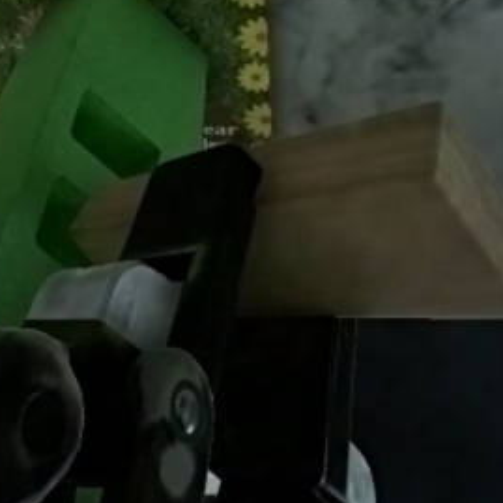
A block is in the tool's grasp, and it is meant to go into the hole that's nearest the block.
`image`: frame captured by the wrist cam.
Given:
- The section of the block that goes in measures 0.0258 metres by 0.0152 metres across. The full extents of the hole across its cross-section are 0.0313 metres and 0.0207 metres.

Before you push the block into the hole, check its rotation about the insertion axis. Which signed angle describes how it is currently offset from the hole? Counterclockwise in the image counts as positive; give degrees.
-12°
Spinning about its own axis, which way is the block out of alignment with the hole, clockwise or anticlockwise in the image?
It's out clockwise.
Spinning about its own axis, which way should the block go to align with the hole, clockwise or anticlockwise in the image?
It should go anticlockwise.
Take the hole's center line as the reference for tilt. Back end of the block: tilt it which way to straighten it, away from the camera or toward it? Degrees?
Away from the camera, 9°
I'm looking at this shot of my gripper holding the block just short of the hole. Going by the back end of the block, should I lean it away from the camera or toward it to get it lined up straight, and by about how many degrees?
Away from the camera, 9°
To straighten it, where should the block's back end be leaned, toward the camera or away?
It should be leaned away from the camera.
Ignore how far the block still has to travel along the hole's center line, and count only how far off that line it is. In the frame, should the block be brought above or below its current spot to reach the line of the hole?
Above
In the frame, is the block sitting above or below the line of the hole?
Below
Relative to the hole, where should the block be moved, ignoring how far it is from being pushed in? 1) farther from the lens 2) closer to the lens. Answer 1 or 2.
1
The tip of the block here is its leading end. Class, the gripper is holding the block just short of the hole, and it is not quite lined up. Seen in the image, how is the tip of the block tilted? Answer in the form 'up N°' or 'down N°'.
up 10°
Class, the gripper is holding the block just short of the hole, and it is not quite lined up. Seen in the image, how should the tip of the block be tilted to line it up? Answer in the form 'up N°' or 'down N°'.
down 10°
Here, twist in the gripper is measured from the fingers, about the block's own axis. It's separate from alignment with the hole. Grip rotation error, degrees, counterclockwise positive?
-11°
